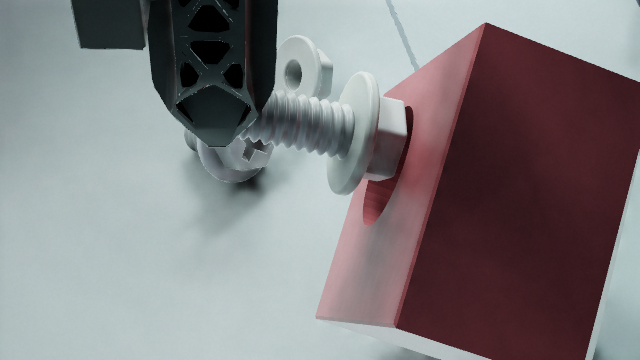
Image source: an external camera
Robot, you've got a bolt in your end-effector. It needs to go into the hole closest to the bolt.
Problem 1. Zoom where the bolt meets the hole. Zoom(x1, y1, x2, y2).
zoom(190, 0, 480, 290)
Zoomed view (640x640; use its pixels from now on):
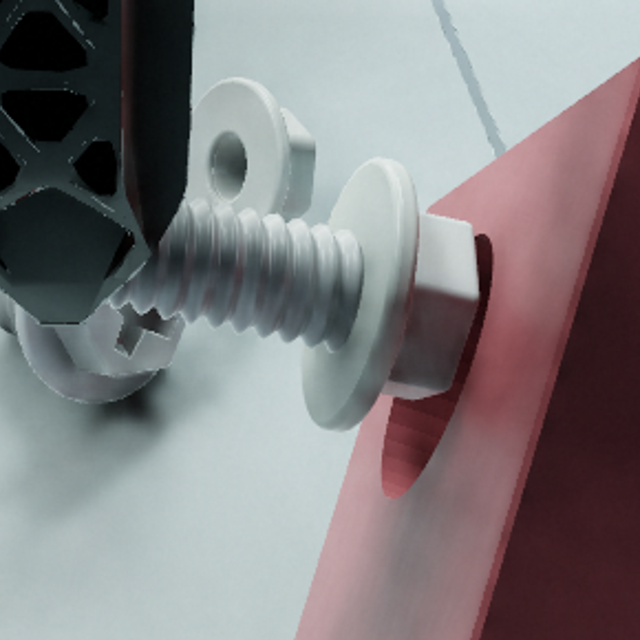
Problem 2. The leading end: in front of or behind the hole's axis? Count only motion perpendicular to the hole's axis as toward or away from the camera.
In front
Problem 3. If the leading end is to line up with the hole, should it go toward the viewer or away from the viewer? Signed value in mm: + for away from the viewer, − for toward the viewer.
6
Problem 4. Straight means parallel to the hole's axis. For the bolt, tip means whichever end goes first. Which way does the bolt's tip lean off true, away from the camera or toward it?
Away
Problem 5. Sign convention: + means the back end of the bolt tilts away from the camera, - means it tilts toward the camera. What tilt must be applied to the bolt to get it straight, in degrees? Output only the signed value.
+7
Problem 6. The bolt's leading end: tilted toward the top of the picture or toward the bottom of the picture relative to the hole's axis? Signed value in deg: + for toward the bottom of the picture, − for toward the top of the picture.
-8
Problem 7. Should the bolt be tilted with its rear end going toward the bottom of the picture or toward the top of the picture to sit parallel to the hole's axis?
Up
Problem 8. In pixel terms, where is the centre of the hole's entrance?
(435, 366)
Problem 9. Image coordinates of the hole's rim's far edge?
(407, 354)
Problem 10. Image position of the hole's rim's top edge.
(483, 233)
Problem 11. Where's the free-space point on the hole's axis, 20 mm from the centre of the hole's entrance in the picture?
(289, 314)
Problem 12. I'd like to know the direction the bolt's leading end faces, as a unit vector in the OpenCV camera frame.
[0.94, 0.18, 0.27]
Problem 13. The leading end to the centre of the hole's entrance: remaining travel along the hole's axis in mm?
2 mm
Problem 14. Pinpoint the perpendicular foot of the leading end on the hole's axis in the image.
(419, 360)
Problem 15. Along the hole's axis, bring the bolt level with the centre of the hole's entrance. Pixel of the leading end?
(463, 320)
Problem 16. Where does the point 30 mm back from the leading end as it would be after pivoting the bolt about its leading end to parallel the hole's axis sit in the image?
(222, 232)
